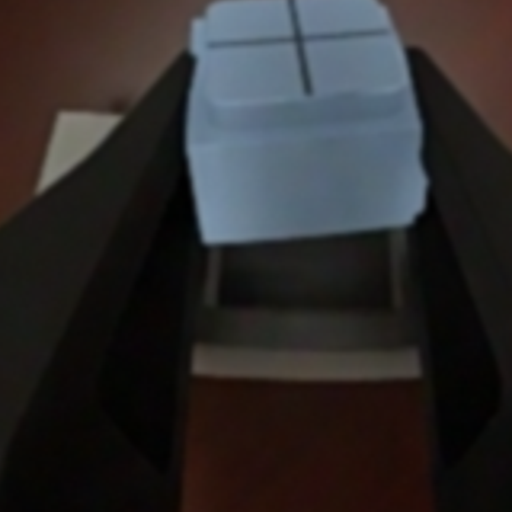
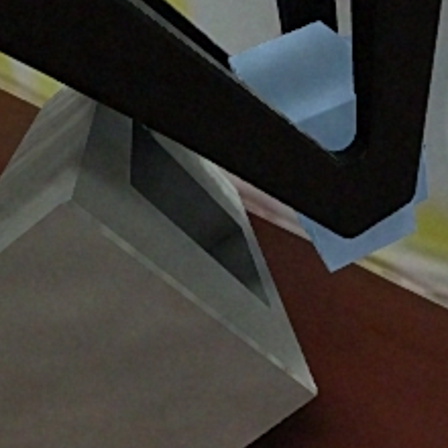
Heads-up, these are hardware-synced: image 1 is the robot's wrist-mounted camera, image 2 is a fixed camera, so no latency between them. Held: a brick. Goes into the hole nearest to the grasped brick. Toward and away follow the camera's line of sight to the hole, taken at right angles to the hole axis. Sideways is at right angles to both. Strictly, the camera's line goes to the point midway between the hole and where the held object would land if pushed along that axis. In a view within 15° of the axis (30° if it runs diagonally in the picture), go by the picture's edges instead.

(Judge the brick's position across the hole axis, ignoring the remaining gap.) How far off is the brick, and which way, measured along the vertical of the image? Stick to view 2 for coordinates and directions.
2.5 mm toward the bottom
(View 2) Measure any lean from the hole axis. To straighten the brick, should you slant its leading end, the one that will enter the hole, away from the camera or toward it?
away
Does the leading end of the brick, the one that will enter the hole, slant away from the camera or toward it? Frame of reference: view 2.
toward
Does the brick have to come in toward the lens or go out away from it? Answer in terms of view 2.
in
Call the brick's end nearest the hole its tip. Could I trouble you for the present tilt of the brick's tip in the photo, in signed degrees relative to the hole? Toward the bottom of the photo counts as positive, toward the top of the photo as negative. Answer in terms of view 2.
-13°
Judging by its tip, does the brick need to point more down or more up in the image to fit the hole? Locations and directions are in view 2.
down
